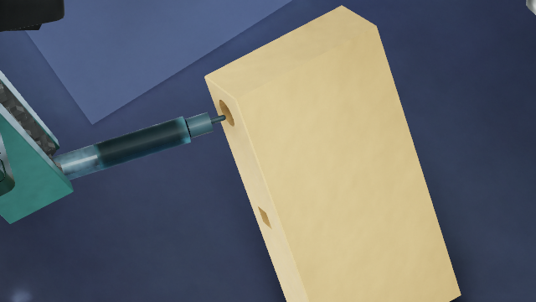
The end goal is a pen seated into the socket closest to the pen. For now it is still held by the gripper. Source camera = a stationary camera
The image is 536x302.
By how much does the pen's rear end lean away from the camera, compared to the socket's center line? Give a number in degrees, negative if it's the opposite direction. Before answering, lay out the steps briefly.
If it were straight, the pen would be seen about 76° from end-on
It's seen about 85° from end-on
Its rear end leans 85 - 76 = 9° further from the camera, so its leading end points nearer to the camera
=> 9

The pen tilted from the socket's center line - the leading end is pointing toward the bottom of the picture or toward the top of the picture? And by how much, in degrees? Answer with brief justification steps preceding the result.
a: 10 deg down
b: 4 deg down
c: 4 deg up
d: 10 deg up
Leading end at (225, 116)
50 mm back along its center line: (83, 161)
If it were straight, that would be at (96, 184)
The difference has a component of 26.4 px toward the top of the picture
At about 3.01 px/mm, that's 26.4 / 3.01 = 8.8 mm
Its rear end leans asin(8.8 / 50) = 10° that way, so its leading end points toward the bottom of the picture
=> a

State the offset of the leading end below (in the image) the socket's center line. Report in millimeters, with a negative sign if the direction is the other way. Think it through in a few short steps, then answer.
Leading end at (225, 116), socket at (226, 113)
Gap along the axis ≈ 0.4 mm
Pushed straight in, it lands at (226, 116)
Its miss has a component of 2.9 px toward the bottom of the picture
Scale that way ≈ 2.97 px/mm
Offset = 2.9 / 2.97 = 1.0 mm
=> 1.0

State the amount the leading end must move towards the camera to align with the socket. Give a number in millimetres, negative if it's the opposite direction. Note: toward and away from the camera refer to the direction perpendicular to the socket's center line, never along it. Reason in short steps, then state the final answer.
Leading end at (225, 116), socket at (226, 113)
Gap along the axis ≈ 0.4 mm
Pushed straight in, it lands at (226, 116)
Its miss has a component of 1.2 px further from the camera
Scale that way ≈ 0.73 px/mm
Offset = 1.2 / 0.73 = 1.6 mm
=> 1.6

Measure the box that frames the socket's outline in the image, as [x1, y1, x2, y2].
[219, 99, 234, 126]

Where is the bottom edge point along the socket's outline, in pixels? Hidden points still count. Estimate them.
(233, 126)

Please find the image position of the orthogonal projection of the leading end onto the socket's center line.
(225, 113)
